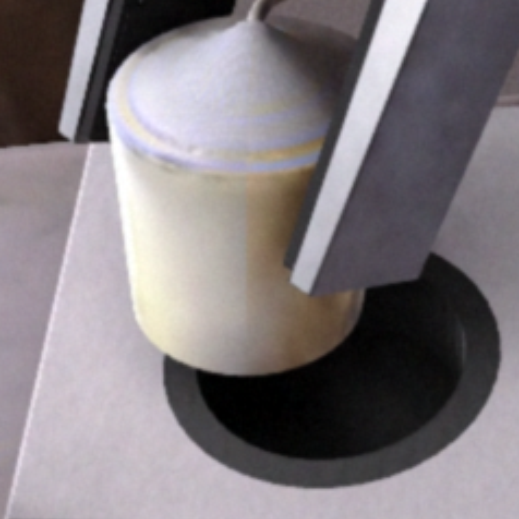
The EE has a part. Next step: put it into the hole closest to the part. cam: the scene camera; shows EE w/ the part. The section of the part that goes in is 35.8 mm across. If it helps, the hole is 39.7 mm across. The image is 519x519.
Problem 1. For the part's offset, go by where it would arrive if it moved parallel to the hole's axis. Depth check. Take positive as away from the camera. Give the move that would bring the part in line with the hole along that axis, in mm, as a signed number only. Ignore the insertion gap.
-9

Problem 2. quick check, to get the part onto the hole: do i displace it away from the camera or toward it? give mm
toward the camera, 9 mm

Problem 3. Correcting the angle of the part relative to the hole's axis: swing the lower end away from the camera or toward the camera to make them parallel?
away

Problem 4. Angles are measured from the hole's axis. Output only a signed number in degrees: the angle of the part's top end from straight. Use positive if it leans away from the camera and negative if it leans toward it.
5

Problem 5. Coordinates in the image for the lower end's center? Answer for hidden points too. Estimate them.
(247, 306)

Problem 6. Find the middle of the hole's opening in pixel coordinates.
(328, 352)

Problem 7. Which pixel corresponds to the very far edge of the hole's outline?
(312, 257)

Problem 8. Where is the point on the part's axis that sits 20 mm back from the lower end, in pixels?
(246, 198)

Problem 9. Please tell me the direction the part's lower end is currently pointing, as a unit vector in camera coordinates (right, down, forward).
[0.05, 0.68, 0.73]

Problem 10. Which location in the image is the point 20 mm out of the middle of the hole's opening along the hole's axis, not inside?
(316, 256)

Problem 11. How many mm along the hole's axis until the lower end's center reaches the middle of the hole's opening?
4 mm

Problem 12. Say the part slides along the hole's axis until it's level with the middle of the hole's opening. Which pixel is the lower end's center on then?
(250, 322)
